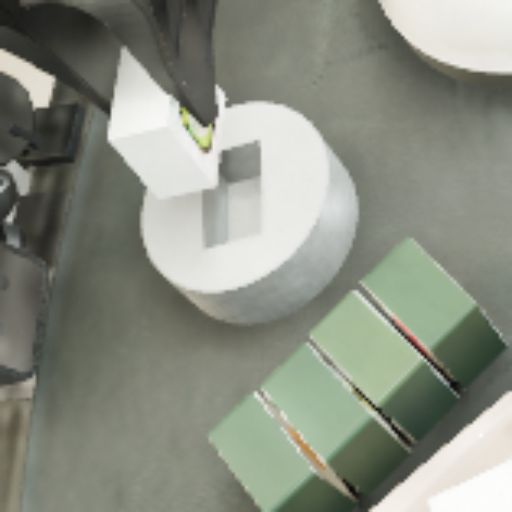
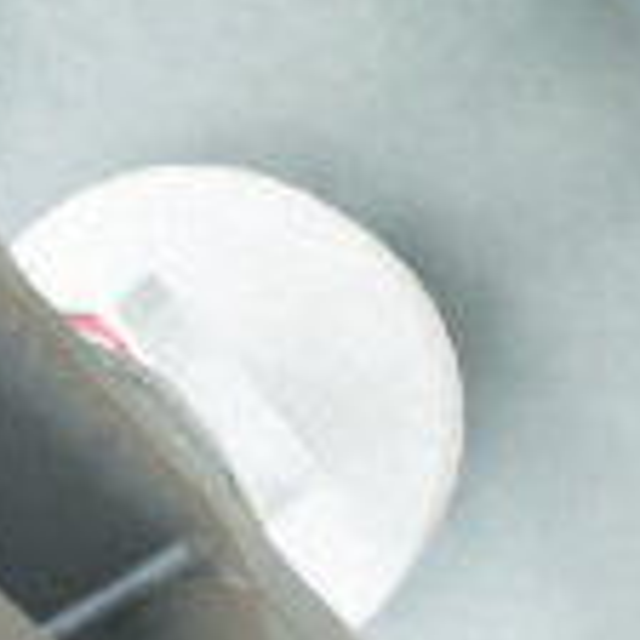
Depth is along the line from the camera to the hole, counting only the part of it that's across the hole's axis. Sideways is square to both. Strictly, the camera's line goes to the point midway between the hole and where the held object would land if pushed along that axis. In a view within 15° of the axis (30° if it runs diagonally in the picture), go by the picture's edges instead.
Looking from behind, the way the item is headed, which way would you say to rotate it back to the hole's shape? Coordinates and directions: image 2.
Counterclockwise.

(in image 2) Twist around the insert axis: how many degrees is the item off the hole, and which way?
4°, clockwise

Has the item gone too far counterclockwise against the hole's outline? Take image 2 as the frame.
No
